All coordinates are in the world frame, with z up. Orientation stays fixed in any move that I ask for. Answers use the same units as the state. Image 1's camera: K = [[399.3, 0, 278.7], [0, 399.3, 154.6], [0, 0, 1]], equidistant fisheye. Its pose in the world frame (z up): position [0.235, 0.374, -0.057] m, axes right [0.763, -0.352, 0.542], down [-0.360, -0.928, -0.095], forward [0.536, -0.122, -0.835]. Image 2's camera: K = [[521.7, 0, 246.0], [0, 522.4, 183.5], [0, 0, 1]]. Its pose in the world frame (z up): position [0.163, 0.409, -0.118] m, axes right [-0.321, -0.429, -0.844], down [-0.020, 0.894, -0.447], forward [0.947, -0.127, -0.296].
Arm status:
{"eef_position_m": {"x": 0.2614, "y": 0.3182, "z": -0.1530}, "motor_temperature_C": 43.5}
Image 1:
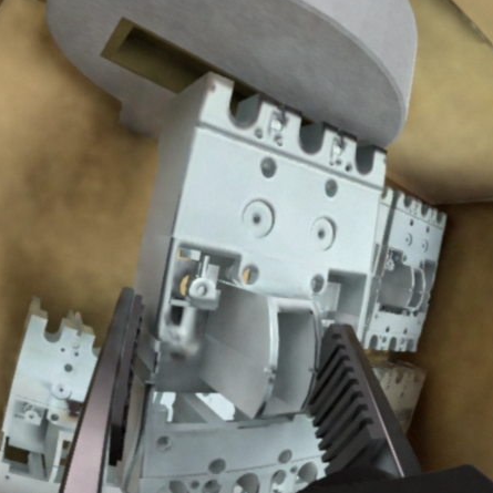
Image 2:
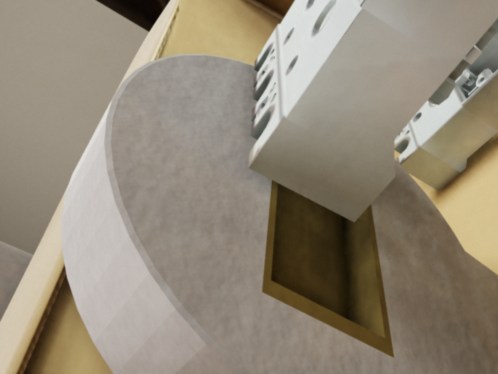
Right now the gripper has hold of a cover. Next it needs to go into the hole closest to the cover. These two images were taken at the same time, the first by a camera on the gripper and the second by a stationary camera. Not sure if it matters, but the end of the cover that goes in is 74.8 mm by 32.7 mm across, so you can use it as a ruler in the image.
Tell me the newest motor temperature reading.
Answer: 43.5 C
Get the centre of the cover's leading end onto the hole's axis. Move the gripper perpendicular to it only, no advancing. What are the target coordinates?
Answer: {"x": 0.2443, "y": 0.3343, "z": -0.1671}
